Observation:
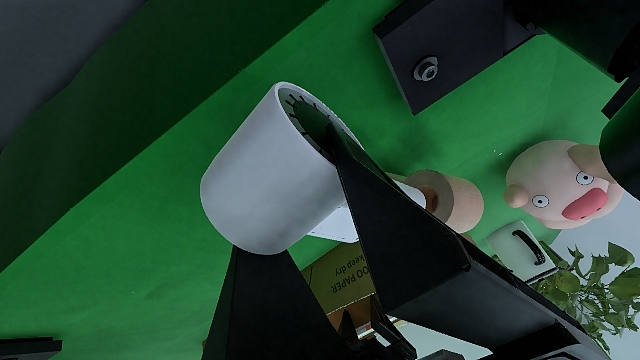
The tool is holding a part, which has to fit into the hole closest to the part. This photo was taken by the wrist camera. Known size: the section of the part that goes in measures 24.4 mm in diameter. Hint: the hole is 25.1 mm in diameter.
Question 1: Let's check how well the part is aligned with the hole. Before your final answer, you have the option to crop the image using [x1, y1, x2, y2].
[380, 150, 480, 250]
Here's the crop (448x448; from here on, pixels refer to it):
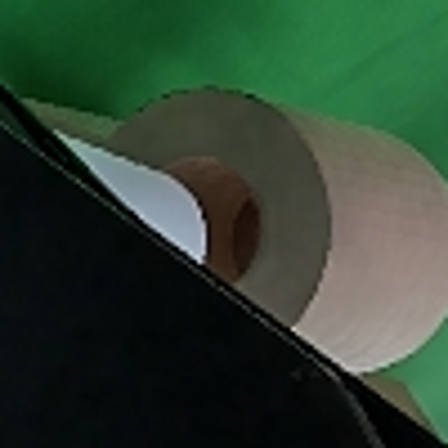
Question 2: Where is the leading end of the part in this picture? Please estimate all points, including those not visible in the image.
(137, 242)
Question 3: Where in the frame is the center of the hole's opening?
(193, 227)
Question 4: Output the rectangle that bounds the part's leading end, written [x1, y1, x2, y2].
[71, 171, 208, 314]
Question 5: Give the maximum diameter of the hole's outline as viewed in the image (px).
142
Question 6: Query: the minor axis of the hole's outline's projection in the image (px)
129
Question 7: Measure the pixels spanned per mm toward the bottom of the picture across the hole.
5.7
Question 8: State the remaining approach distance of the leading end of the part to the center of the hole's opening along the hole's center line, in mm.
15.8 mm
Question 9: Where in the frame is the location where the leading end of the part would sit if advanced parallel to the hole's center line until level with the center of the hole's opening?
(187, 248)
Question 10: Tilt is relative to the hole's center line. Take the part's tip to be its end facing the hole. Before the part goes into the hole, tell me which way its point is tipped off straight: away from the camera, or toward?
Away
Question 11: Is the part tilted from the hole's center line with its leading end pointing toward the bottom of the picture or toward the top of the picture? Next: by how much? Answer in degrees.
4 degrees down
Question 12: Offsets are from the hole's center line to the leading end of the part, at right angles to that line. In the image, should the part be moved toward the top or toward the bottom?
Top
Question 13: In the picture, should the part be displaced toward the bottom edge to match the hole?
No
